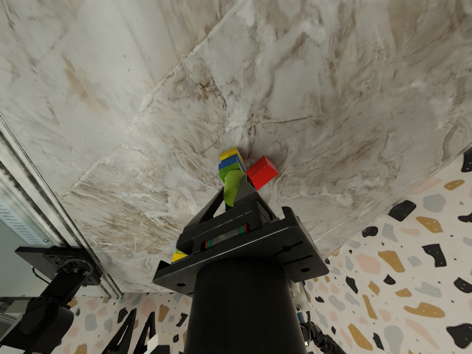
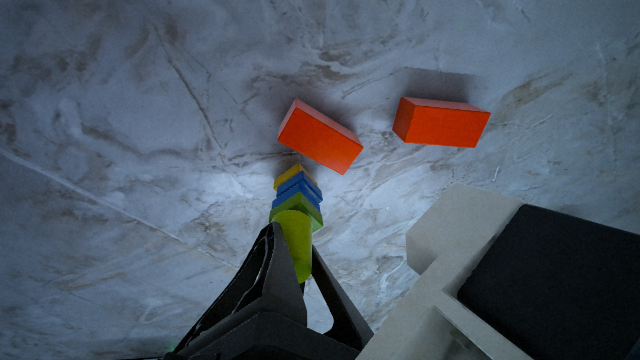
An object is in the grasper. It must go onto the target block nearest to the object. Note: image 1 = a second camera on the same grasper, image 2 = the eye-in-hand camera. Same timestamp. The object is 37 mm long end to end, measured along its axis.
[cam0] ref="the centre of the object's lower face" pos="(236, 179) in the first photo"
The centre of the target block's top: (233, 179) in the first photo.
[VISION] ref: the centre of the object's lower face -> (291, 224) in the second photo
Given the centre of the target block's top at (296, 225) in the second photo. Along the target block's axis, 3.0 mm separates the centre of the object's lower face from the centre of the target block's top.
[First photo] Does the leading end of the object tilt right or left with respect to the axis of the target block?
right
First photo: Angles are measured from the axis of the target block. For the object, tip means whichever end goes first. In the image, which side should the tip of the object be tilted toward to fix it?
Left
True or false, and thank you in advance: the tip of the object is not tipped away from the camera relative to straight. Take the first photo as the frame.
False
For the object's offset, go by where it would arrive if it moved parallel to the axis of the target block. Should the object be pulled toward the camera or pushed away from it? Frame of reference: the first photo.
pushed
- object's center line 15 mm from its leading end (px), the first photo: (236, 185)
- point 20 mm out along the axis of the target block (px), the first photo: (234, 189)
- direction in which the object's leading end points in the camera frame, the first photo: [0.01, -0.53, 0.85]
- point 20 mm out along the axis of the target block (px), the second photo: (296, 246)
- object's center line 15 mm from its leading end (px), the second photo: (289, 241)
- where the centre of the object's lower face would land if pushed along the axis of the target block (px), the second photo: (291, 221)
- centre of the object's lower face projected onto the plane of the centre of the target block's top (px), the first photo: (236, 177)
